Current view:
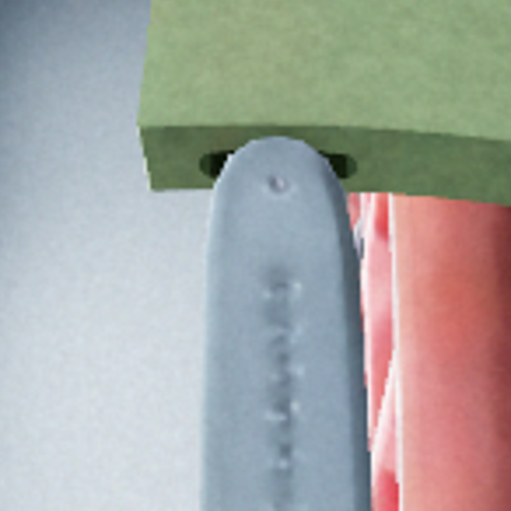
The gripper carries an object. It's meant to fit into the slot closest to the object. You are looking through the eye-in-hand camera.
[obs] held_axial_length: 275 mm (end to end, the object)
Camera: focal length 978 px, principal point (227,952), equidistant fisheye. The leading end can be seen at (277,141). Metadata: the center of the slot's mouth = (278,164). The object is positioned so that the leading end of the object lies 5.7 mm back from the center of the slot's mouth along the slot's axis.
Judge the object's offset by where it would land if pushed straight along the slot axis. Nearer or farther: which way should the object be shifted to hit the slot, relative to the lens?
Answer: Farther
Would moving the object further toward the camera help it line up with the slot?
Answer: No
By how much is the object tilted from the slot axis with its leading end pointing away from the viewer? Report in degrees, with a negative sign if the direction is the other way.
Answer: 0.5
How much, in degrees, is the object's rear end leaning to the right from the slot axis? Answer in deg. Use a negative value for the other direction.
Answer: 1.5
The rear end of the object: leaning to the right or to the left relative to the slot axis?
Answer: right
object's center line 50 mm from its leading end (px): (283,416)
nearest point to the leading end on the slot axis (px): (277,188)
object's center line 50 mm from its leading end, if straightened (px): (273,417)
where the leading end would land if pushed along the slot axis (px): (277,116)
